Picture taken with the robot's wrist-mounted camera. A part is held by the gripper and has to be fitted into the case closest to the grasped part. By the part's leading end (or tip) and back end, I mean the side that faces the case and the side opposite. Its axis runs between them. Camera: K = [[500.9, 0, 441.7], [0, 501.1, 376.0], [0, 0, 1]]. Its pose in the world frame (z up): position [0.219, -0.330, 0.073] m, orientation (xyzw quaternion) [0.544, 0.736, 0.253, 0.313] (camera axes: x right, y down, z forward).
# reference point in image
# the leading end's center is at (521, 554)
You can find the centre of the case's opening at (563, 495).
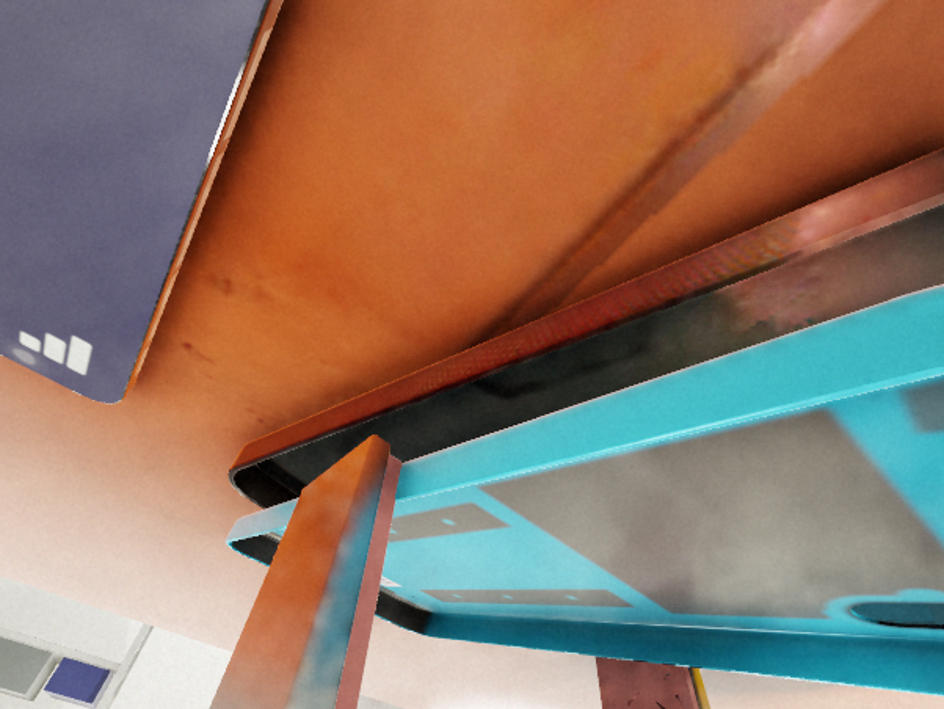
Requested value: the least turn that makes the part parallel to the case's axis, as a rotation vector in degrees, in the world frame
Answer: [-4, -8, 0]
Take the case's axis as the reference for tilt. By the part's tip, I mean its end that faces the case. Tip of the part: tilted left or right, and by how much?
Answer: Right by 6°
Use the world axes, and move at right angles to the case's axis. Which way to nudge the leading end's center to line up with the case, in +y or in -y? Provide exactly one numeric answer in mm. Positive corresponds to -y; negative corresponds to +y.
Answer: -7.7
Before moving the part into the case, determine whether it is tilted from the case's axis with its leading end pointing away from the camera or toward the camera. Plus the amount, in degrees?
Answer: toward, 6 deg
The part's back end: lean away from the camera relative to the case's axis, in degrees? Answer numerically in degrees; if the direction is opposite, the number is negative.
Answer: +6
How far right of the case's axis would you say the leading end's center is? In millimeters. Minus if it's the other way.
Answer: -8.2
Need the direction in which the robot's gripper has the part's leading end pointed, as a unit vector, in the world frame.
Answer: [-0.14, 0.07, -0.99]
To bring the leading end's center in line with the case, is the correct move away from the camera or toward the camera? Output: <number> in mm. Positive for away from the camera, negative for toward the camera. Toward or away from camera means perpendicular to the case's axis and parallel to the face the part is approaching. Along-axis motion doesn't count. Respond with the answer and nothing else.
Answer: 0.0
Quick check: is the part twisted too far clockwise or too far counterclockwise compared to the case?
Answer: counterclockwise
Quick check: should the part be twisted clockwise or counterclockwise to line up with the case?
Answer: clockwise
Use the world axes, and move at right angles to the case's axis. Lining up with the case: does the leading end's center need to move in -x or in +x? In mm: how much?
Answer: -x, 2.7 mm
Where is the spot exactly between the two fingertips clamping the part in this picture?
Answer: (516, 573)
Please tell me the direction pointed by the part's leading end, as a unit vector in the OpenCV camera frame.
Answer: [0.28, -0.78, 0.57]
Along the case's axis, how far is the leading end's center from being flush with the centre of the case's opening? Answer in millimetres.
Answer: 14.9 mm
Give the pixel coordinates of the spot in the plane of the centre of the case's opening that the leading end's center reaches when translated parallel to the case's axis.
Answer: (526, 491)
